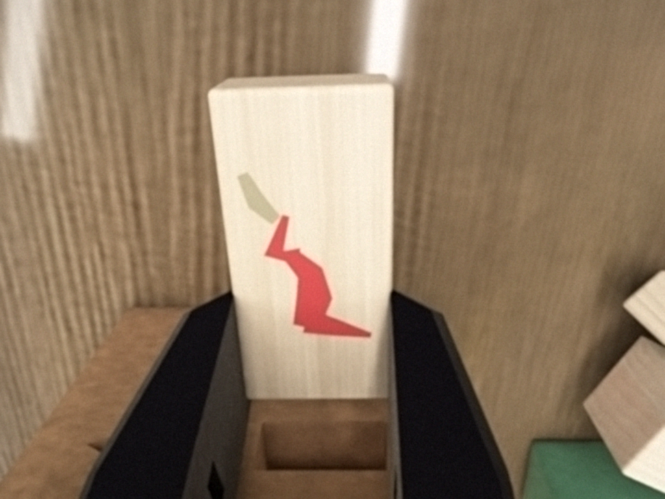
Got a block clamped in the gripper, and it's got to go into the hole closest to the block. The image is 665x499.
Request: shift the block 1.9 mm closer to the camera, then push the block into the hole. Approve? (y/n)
No. That move goes the wrong way. Shift the block 1.9 mm farther from the camera. Then slide it straight in.

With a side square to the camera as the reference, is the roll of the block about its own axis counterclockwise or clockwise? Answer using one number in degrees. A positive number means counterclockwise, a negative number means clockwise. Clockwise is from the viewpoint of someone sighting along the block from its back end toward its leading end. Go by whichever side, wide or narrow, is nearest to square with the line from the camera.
-5

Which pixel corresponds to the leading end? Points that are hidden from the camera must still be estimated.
(319, 378)

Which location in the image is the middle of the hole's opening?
(323, 444)

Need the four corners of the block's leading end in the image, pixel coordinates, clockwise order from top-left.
(256, 358), (387, 356), (391, 400), (245, 401)

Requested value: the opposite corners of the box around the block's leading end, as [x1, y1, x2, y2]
[245, 356, 391, 401]

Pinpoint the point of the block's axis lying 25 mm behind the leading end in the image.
(313, 266)

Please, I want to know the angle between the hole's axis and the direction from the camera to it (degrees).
47

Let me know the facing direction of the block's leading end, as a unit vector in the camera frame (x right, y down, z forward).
[0.04, 0.91, 0.41]

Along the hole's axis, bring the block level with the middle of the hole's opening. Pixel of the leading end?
(322, 450)

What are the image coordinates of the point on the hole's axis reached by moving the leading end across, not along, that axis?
(320, 372)
